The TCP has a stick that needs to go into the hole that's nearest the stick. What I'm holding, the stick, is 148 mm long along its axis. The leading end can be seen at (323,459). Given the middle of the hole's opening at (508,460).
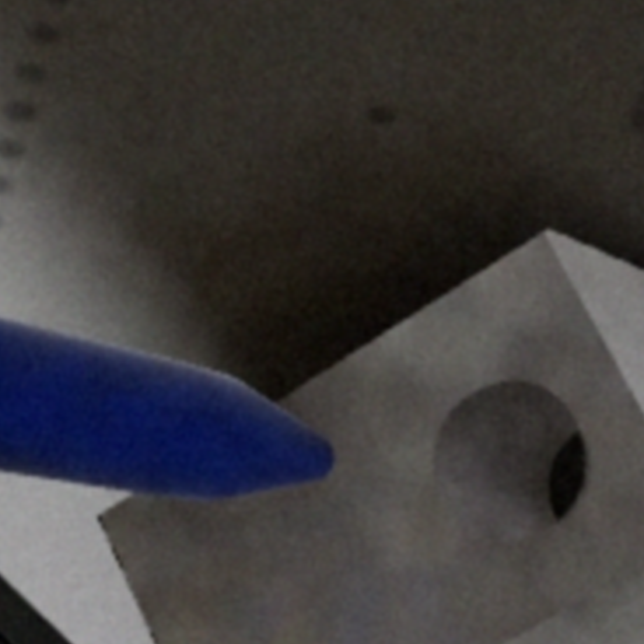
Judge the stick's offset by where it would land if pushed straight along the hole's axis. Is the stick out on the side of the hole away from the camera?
Yes
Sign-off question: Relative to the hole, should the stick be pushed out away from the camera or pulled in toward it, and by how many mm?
In toward the camera, 7.5 mm
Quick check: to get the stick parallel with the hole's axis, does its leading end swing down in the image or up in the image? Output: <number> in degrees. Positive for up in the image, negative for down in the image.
-0.5
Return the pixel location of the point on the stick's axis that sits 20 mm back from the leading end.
(128,421)
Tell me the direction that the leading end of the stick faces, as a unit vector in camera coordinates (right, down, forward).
[0.59, 0.10, 0.80]
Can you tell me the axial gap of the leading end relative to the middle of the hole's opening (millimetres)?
5.1 mm
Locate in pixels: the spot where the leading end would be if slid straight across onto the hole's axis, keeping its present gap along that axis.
(468,450)
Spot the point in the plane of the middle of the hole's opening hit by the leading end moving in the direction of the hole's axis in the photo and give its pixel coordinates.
(366,469)
